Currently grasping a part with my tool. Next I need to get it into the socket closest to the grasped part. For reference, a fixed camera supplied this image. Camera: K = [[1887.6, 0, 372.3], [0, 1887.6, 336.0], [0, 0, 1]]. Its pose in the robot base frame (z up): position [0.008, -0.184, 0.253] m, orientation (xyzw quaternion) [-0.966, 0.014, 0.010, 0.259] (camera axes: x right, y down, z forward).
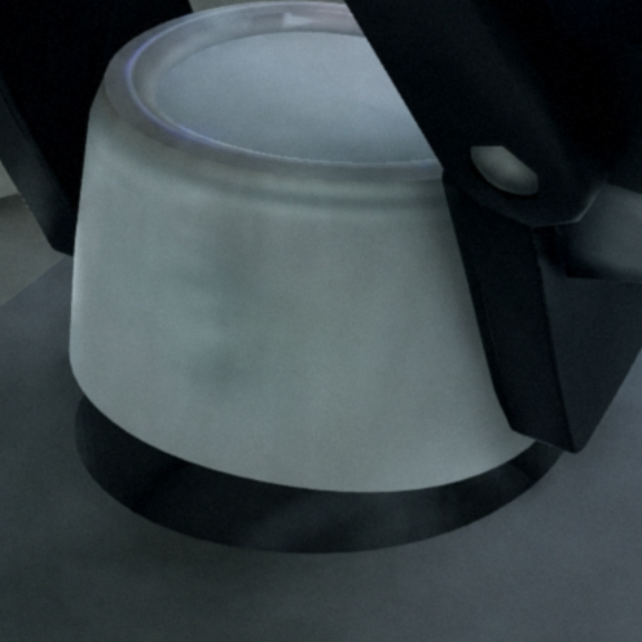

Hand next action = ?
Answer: Swing the part's rear end 8.1° to the left, pivoting on its leading end. Move the part 0.7 mm toward the viewer. Then guide it straight in.
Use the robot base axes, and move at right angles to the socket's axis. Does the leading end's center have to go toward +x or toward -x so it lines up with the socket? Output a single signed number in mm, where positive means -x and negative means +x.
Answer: -0.4
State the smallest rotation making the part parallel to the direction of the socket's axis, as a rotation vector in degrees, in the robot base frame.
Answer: [1, -7, 4]
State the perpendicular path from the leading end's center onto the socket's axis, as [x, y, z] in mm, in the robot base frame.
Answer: [0.4, -0.6, 0.3]
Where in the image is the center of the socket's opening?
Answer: (325, 403)
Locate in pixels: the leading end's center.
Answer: (318, 359)
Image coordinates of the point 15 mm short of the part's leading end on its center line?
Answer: (334, 210)
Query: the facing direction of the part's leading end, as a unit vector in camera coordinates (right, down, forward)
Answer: [-0.11, 0.87, 0.48]
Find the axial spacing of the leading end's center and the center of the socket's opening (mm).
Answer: 4.4 mm
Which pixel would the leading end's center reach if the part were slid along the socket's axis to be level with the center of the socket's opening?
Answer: (321, 399)
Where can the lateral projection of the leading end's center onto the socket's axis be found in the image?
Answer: (323, 362)
